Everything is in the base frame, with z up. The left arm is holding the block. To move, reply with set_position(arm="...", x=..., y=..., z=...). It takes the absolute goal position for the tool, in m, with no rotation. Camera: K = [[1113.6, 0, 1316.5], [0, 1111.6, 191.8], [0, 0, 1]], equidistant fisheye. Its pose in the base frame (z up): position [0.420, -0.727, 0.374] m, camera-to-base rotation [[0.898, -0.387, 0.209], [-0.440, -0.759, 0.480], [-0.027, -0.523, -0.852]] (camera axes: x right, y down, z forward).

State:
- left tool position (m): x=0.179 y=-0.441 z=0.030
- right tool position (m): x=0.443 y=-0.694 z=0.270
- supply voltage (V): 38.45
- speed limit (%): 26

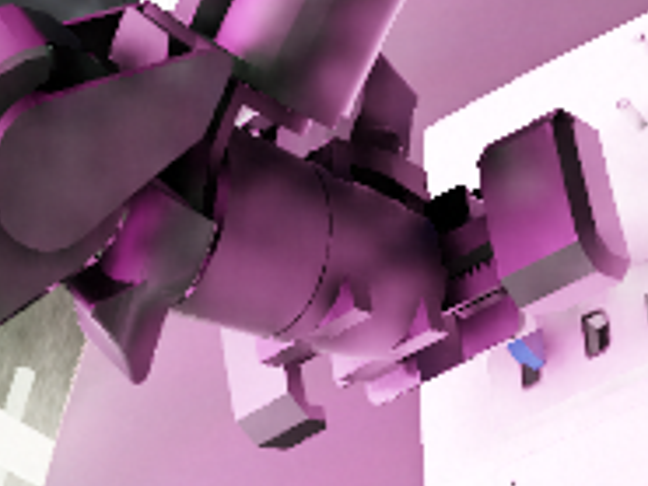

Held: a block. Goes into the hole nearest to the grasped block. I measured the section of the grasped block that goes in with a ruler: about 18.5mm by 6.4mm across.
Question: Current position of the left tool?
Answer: x=0.179 y=-0.441 z=0.030
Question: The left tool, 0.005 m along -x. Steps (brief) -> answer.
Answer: Now at x=0.179 y=-0.441 z=0.030
Move by x=-0.005 y=0.000 z=0.000
x: 0.179 - 0.005 = 0.174
y: -0.441 + 0.000 = -0.441
z: 0.030 + 0.000 = 0.030
Answer: set_position(arm="left", x=0.174, y=-0.441, z=0.030)
